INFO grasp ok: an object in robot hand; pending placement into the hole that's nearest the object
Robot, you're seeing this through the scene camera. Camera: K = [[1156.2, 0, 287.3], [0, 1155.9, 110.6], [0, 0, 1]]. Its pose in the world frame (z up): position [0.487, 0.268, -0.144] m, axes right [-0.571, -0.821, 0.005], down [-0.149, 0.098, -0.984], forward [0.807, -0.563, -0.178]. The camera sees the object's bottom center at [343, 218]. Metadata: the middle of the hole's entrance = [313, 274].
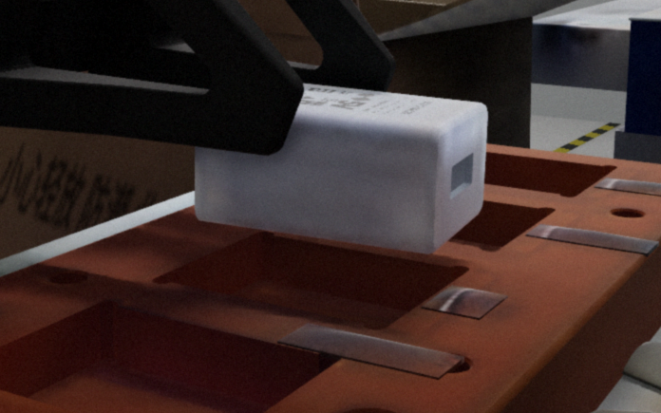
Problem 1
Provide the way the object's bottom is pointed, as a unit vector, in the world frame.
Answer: [0.01, 0.00, -1.00]
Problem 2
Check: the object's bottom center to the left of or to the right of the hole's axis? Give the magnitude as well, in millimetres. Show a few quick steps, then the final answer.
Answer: Bottom at [343, 218], hole at [313, 274]
Gap along the axis ≈ 8.3 mm
Pushed straight in, it lands at [342, 260]
Its miss has a component of 28.7 px to the right
Scale that way ≈ 5.32 px/mm
Offset = 28.7 / 5.32 = 5.4 mm
Final answer: Right, 5.4 mm
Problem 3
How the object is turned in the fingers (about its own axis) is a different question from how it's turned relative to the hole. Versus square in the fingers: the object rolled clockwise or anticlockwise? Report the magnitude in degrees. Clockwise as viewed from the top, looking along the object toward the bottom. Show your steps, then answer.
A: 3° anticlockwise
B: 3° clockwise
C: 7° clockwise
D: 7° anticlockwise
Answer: Across its bottom, its midline runs from [237, 203] to [459, 234]
Square in the fingers, that would run from [244, 200] to [453, 238]
So it's rolled about 7° anticlockwise
Final answer: D
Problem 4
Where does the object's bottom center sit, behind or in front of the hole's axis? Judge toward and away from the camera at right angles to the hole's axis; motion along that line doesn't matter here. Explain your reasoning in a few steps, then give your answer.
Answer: Bottom at [343, 218], hole at [313, 274]
Gap along the axis ≈ 8.3 mm
Pushed straight in, it lands at [342, 260]
Its miss has a component of 14.6 px away from the viewer
Scale that way ≈ 1.65 px/mm
Offset = 14.6 / 1.65 = 8.8 mm
Final answer: Behind
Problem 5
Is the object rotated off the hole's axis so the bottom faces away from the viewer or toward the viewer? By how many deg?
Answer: 0°
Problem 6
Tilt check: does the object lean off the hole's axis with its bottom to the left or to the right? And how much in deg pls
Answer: 0°
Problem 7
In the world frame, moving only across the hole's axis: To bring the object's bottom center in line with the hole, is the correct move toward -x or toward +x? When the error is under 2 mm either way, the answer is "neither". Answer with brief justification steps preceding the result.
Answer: Move to the right ≈ -5.4 mm, along [-0.60, -0.80, 0.00]
Move away from the viewer ≈ -8.9 mm, along [0.80, -0.60, 0.00]
x: -5.4 × -0.6 + -8.9 × 0.8 = -3.9 mm
Final answer: -x
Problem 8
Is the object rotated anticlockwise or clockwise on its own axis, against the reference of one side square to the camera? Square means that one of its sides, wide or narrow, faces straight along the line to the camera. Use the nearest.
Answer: Clockwise
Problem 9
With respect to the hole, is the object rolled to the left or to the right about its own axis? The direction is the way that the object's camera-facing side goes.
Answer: Right
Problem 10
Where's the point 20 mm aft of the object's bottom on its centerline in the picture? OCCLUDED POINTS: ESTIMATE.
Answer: [345, 115]
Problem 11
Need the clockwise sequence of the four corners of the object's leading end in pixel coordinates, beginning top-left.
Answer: [196, 224], [273, 185], [483, 212], [430, 259]
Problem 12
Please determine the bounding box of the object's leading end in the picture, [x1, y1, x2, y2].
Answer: [196, 185, 483, 259]
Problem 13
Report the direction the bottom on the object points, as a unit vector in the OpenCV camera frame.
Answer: [-0.01, 0.98, 0.19]
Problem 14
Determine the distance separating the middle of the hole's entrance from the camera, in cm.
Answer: 21.6 cm
